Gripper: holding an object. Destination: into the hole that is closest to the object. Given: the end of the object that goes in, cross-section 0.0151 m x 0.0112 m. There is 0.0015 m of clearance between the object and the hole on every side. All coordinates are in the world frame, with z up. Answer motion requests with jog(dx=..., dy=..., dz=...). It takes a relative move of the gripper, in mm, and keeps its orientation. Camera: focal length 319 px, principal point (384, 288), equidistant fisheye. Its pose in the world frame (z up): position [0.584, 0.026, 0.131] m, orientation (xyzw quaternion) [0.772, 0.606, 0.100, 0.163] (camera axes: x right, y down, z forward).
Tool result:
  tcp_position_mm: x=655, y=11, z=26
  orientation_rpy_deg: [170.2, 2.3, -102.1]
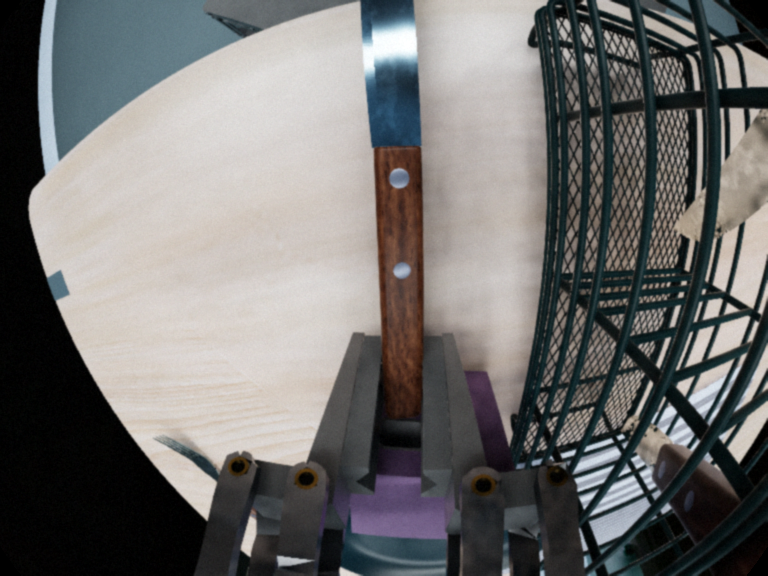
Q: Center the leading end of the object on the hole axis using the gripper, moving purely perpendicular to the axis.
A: jog(dx=0, dy=0, dz=11)

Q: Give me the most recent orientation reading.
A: [170.2, 2.3, -102.1]
